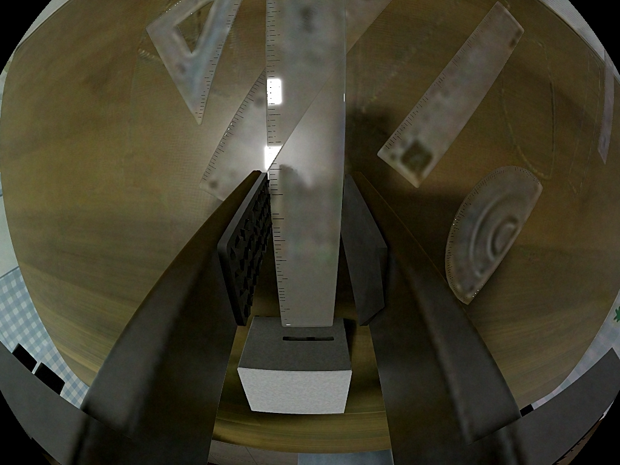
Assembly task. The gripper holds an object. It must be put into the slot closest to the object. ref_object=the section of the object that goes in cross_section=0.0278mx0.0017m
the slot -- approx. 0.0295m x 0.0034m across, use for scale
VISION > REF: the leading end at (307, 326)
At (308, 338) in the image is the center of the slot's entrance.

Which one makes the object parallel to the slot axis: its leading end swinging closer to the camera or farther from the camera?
closer
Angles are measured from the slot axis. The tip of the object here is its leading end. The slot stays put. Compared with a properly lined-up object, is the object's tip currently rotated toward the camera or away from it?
The tip is rotated 9° away from the camera.
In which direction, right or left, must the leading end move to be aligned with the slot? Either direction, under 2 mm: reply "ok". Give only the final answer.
ok
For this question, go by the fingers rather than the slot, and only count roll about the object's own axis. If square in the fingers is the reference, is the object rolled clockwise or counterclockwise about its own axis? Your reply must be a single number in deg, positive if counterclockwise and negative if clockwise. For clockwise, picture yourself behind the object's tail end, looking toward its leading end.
-1
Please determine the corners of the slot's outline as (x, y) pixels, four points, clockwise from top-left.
(283, 336), (333, 336), (334, 340), (282, 340)
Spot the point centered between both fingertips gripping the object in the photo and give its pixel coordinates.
(306, 202)
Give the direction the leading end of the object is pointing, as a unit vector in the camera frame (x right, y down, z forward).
[0.00, 0.89, 0.46]
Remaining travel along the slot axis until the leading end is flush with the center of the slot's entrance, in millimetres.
9.8 mm
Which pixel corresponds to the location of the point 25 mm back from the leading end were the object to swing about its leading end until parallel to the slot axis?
(306, 289)
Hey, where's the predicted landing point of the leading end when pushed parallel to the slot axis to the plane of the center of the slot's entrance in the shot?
(307, 339)
